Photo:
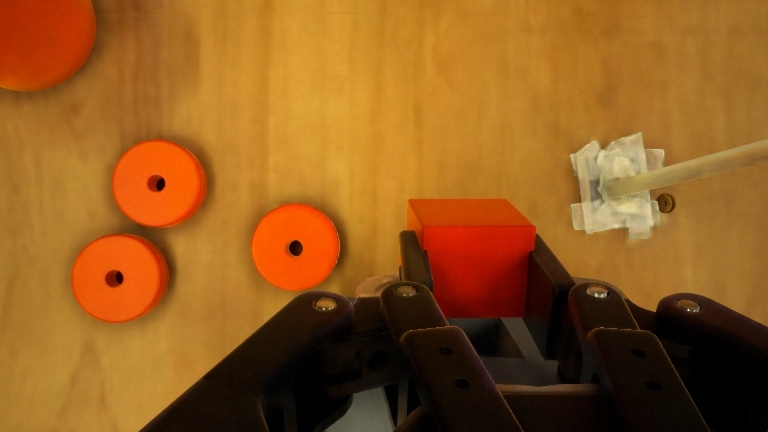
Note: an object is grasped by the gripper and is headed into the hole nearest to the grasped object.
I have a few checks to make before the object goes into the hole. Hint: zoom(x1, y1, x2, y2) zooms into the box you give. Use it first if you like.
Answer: zoom(320, 132, 620, 432)
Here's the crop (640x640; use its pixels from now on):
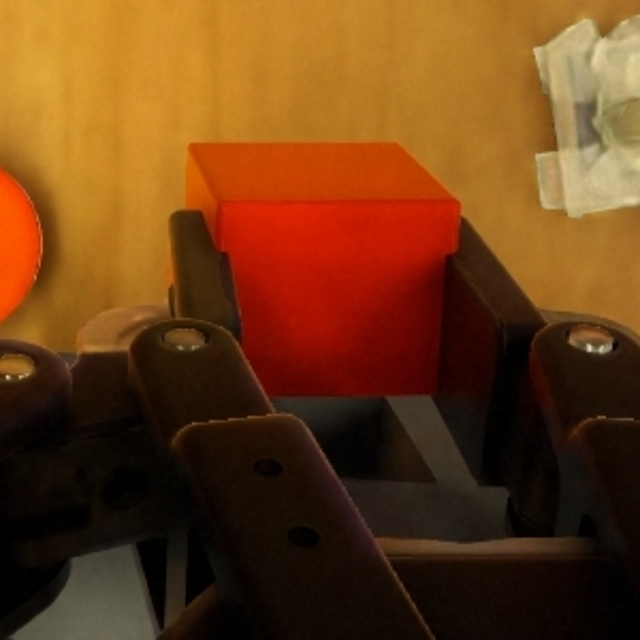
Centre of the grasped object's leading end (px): (305, 349)
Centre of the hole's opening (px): (298, 428)
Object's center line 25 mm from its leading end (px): (314, 189)
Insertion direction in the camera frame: [-0.08, 0.98, 0.17]
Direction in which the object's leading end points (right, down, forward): [-0.01, 0.96, 0.27]
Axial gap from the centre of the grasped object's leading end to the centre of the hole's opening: 15 mm
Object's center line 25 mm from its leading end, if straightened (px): (322, 185)
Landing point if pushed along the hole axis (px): (294, 446)
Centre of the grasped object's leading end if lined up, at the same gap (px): (308, 335)
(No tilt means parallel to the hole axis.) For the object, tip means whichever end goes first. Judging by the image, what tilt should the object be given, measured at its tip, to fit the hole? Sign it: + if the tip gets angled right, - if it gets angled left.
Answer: -2.6°
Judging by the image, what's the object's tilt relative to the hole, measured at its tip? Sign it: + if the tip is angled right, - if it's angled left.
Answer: 2.6°
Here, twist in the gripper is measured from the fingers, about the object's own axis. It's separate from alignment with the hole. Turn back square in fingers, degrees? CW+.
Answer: +2.0°
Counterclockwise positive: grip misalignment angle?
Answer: +2.0°
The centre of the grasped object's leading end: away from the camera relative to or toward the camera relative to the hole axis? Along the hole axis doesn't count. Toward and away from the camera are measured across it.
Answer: Toward
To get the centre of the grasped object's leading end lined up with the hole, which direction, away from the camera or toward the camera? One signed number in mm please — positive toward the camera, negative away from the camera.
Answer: -7
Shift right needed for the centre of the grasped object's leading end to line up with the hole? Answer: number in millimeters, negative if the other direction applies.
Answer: 0
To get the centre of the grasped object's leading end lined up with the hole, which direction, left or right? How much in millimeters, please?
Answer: 0 mm
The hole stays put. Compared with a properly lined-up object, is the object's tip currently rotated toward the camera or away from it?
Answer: The tip is rotated 6.4° away from the camera.
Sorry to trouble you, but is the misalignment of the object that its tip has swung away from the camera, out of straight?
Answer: Yes
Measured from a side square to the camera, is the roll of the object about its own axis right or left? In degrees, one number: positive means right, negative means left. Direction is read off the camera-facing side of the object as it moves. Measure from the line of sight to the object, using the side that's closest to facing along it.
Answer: 12.7
